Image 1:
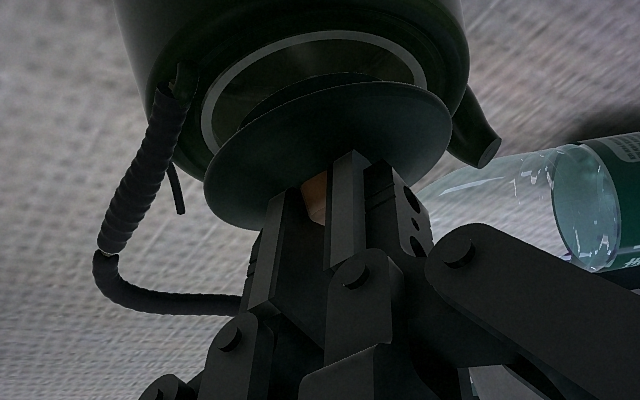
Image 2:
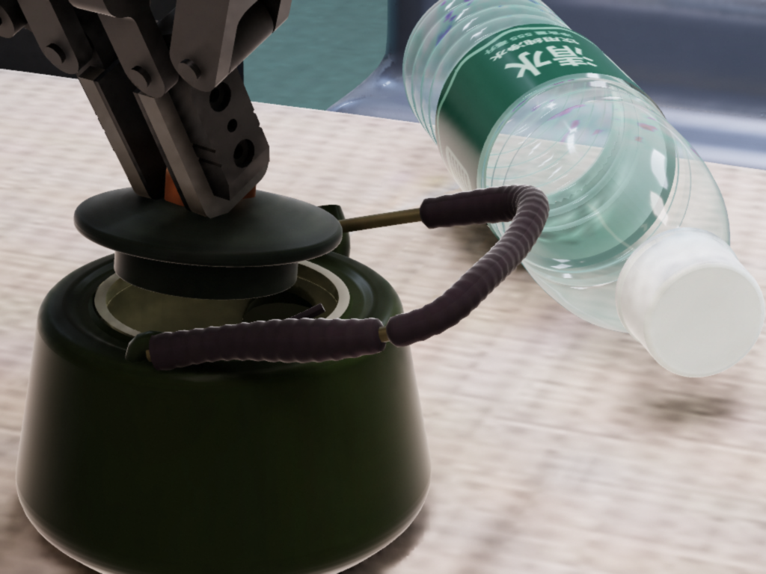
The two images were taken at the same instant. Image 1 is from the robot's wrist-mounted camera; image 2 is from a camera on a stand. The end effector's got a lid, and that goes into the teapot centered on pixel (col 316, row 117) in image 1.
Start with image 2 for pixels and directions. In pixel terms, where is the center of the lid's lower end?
(205, 273)

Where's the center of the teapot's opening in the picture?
(222, 295)

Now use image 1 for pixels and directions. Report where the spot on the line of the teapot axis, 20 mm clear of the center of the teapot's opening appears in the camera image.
(331, 180)

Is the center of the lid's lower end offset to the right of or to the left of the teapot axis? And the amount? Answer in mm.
0 mm

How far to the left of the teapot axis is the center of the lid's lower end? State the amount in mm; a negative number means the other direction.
0

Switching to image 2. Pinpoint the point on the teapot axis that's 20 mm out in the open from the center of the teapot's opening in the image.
(221, 215)

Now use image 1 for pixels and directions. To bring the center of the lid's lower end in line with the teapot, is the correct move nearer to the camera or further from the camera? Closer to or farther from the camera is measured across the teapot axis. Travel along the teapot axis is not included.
Further

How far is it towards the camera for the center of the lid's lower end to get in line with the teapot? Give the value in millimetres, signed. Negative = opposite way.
-4

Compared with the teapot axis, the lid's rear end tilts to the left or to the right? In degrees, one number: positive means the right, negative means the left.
+5

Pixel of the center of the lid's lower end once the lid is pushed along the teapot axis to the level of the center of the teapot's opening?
(312, 107)

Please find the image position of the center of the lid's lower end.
(316, 127)

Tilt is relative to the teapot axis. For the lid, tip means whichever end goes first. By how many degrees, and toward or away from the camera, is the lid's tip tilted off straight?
6 degrees, toward the camera.

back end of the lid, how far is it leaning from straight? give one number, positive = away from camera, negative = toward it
+6°

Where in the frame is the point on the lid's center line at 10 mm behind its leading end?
(328, 160)

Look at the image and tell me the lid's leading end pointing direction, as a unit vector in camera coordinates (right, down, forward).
[-0.28, -0.86, 0.42]

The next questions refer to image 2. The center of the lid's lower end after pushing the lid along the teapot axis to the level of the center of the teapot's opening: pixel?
(206, 298)

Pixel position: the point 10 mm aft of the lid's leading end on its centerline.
(208, 231)

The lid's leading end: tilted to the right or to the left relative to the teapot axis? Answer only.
Left

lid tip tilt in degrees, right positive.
-4
